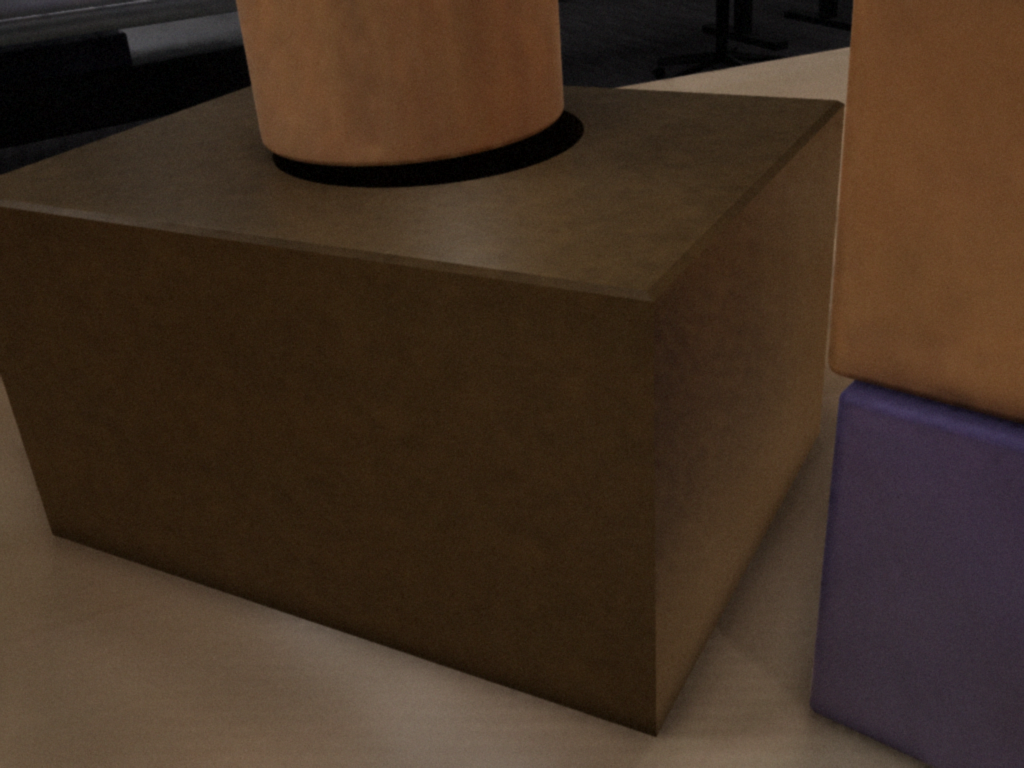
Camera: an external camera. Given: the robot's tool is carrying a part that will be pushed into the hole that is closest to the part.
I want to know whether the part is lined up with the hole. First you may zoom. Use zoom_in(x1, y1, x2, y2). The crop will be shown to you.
zoom_in(80, 0, 650, 570)
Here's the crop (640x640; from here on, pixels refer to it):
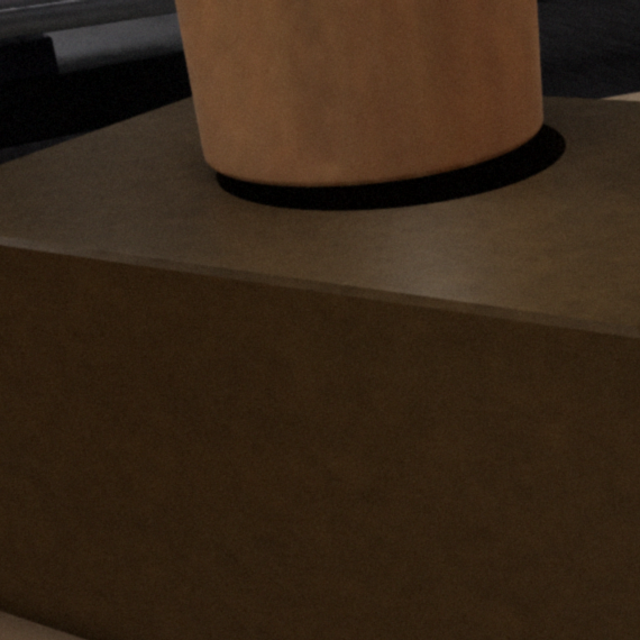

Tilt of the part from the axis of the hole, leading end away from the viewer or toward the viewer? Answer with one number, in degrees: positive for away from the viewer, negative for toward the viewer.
0

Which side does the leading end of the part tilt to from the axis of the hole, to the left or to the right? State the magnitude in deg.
1° right

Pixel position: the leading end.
[375, 137]

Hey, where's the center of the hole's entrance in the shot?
[392, 154]

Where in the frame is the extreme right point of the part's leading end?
[544, 119]

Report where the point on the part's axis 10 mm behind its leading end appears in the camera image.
[364, 46]

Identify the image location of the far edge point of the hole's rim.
[387, 113]

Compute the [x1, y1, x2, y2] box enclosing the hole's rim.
[216, 111, 565, 210]

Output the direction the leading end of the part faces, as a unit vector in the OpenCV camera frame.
[0.08, 0.88, 0.47]

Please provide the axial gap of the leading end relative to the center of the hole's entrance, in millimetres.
1.6

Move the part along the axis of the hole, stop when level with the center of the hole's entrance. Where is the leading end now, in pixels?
[377, 151]

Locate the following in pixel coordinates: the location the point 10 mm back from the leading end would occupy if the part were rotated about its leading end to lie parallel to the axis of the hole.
[365, 46]
